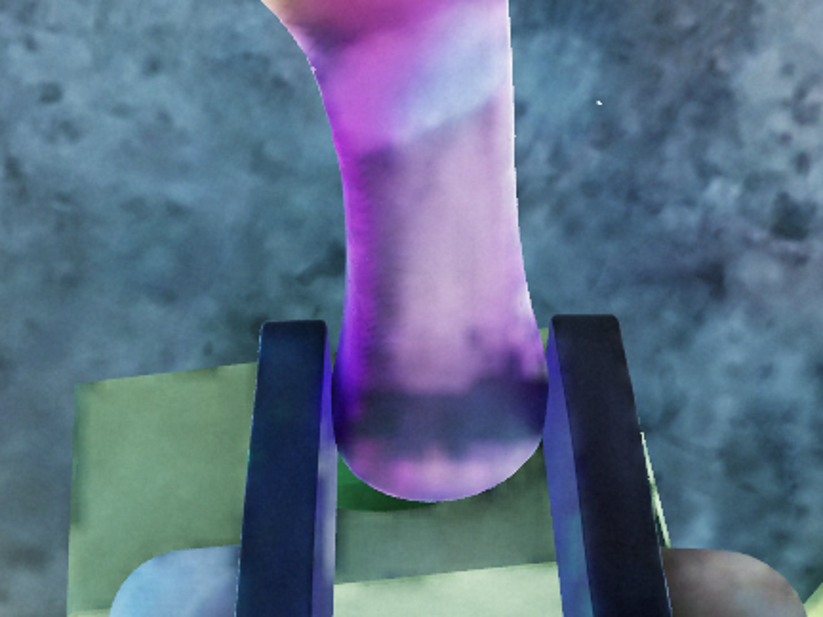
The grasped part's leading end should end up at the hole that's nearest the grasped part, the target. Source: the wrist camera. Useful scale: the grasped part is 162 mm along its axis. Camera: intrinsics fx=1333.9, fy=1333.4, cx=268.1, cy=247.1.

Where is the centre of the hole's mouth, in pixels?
(400, 461)
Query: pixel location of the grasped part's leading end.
(446, 470)
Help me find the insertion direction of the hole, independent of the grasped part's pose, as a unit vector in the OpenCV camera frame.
[0.13, 0.58, 0.80]
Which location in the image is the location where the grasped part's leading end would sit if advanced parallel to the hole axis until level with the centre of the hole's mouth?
(447, 491)
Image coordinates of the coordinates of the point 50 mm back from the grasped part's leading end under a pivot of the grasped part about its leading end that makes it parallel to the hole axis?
(432, 223)
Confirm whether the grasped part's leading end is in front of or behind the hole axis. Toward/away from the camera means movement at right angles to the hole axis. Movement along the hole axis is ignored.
In front
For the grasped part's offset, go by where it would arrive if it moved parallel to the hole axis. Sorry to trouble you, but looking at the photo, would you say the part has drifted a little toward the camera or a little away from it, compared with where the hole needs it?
toward
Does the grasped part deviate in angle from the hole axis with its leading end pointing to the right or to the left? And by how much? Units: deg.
Right, 1°
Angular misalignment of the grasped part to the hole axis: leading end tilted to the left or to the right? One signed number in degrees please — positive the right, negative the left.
1
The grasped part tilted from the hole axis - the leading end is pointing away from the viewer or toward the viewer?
Away
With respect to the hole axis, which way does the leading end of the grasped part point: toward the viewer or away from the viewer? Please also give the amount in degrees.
Away, 7°
